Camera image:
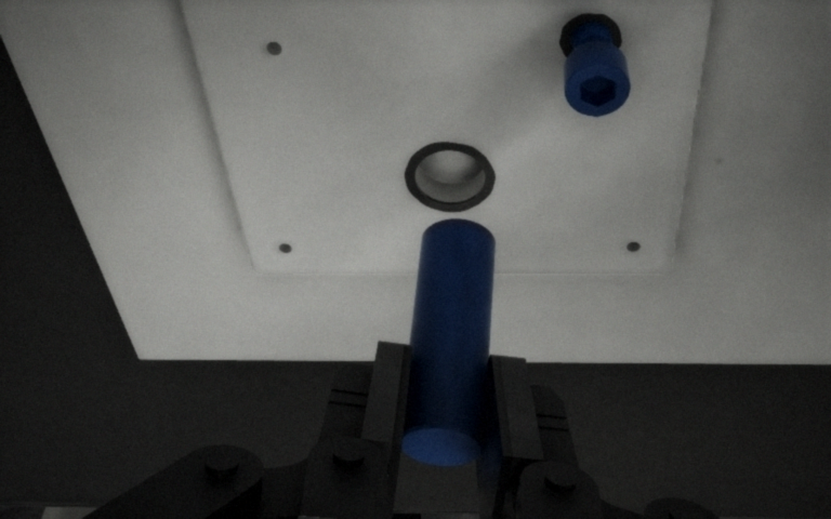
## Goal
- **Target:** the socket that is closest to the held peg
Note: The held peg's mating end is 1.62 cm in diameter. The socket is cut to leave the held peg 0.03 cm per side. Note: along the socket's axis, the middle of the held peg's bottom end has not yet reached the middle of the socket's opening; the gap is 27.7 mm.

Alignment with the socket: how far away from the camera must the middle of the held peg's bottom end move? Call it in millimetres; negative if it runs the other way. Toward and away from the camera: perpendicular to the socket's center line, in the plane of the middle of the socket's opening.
5.7

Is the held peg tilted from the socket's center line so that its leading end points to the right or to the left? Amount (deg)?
Right, 1.3 degrees

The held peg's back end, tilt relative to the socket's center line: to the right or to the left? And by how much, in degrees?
Left, 1.3 degrees

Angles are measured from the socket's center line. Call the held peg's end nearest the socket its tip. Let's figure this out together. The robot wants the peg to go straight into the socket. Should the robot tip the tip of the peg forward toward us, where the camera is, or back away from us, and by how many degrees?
Back away from us, 7.4 degrees.

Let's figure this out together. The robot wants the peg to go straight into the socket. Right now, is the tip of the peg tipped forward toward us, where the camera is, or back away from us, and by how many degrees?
Forward toward us, 7.4 degrees.

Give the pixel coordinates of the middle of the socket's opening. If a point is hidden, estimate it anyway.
(450, 178)

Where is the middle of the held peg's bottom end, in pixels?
(458, 241)

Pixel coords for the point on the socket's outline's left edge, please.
(414, 176)

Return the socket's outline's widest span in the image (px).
70 px

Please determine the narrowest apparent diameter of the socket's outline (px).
53 px

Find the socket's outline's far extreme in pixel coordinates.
(448, 204)

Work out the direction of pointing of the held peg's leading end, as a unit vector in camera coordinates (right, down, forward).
[0.09, -0.79, 0.61]

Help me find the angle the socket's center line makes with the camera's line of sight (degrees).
40.0 degrees

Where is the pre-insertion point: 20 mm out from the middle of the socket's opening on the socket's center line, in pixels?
(446, 234)

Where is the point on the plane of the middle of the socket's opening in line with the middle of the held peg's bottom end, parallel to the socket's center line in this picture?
(463, 160)
